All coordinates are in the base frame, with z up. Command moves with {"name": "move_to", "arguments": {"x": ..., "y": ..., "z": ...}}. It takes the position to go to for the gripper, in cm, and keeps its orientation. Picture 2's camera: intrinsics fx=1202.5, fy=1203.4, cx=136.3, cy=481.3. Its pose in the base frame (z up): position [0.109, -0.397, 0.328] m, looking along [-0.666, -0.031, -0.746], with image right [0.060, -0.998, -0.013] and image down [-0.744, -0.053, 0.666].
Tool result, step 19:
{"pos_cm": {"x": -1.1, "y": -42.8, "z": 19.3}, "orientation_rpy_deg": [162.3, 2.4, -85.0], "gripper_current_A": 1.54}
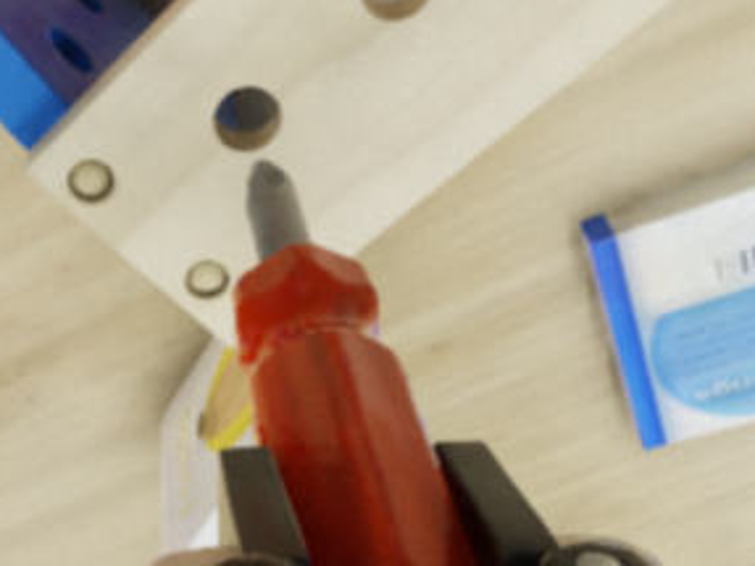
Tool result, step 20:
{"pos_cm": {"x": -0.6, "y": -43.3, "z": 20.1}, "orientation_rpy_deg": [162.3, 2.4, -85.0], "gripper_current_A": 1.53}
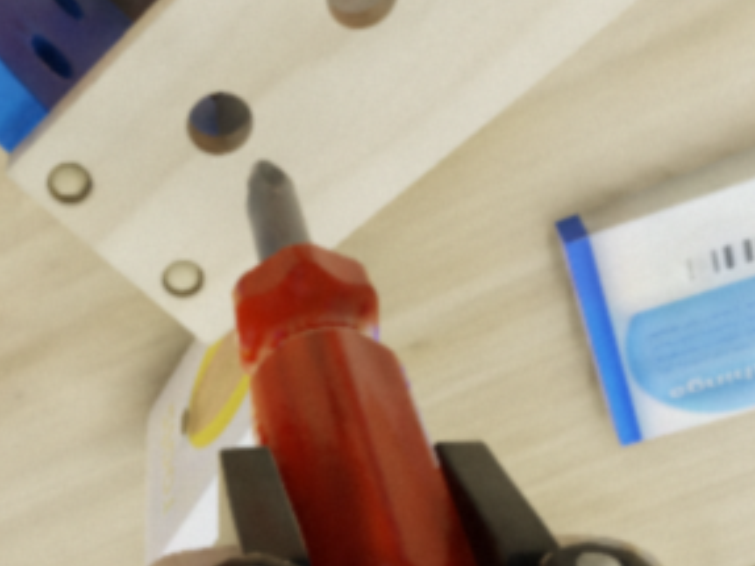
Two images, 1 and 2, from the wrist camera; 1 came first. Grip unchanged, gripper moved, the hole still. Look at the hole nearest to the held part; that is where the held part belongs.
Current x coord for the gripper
-0.6

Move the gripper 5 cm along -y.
{"name": "move_to", "arguments": {"x": -0.6, "y": -48.3, "z": 20.1}}

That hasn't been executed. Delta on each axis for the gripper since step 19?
{"x": 0.5, "y": -0.5, "z": 0.8}
